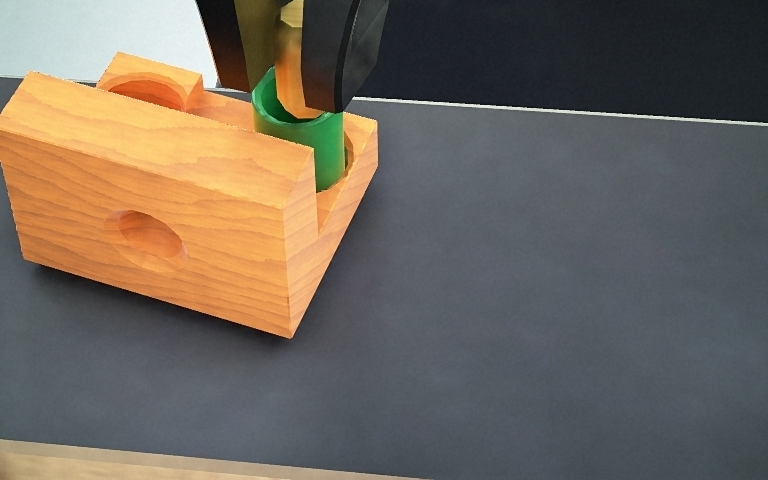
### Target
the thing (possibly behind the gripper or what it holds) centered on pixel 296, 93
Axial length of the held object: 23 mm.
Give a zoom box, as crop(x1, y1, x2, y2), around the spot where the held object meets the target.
crop(180, 0, 410, 230)
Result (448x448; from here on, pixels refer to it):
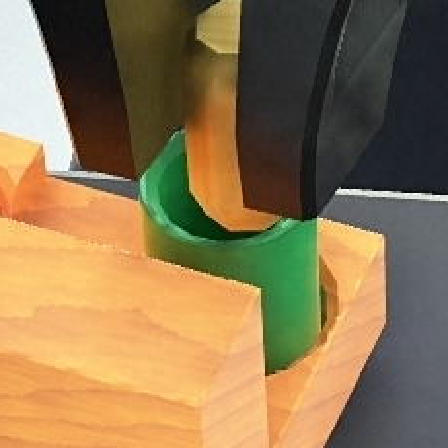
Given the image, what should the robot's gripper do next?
Swing the held object's top 4 degrees towards the camera, pivoting on its lower end. Shift the held object 2 mm left and 6 mm away from the camera. Then slide it straight in.
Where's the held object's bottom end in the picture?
(248, 204)
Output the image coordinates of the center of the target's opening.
(226, 181)
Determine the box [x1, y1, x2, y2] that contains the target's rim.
[150, 126, 302, 237]
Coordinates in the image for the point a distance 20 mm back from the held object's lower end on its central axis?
(238, 49)
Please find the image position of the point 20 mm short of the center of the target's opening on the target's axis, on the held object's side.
(218, 38)
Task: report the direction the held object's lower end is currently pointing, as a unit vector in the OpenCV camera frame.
[0.02, 0.69, 0.72]
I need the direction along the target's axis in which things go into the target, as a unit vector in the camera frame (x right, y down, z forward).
[0.01, 0.63, 0.77]
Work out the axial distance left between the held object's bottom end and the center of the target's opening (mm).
3 mm
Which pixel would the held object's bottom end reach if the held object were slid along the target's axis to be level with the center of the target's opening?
(249, 221)
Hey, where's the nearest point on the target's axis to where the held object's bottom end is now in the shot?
(225, 163)
